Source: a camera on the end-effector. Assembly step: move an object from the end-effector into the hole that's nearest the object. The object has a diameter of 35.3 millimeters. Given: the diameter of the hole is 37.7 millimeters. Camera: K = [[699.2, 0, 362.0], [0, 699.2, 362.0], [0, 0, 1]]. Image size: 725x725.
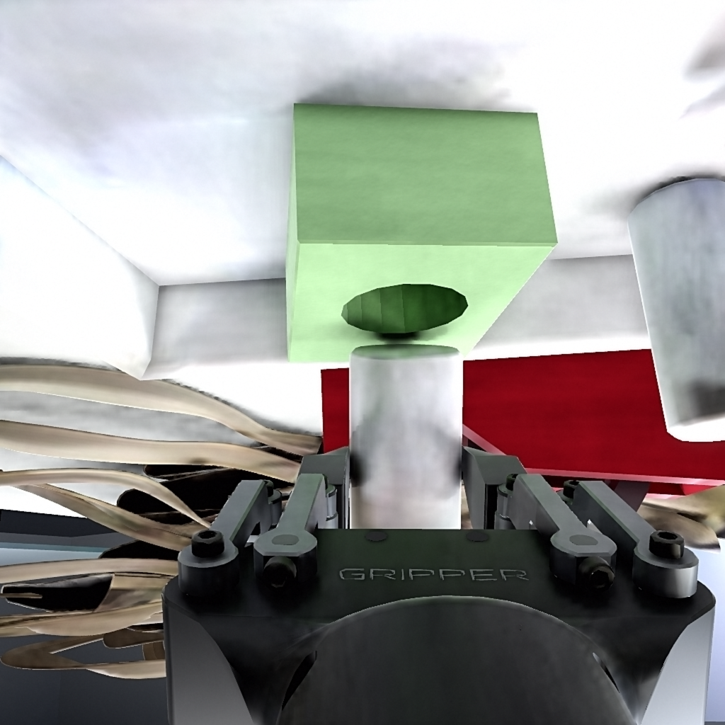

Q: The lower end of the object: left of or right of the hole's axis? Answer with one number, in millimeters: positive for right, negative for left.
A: -0.4
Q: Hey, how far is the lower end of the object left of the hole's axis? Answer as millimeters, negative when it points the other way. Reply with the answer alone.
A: 0.4
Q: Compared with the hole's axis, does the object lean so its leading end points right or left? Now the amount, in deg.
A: 5° right
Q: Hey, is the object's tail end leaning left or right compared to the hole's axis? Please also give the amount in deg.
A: 5° left
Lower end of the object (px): [405, 347]
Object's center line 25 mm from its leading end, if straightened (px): [411, 425]
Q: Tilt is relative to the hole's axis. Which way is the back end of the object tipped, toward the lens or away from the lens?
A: Away from the lens
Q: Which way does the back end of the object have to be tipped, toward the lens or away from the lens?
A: Toward the lens
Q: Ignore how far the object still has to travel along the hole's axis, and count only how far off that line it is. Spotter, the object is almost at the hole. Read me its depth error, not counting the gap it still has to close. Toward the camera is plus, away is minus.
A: -13.0 mm
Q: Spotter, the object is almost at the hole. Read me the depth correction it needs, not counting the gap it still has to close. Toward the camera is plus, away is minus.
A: +13.0 mm
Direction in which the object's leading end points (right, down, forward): [0.00, -0.99, -0.11]
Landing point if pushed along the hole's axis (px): [404, 326]
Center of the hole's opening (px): [404, 310]
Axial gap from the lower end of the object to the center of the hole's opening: 7.4 mm
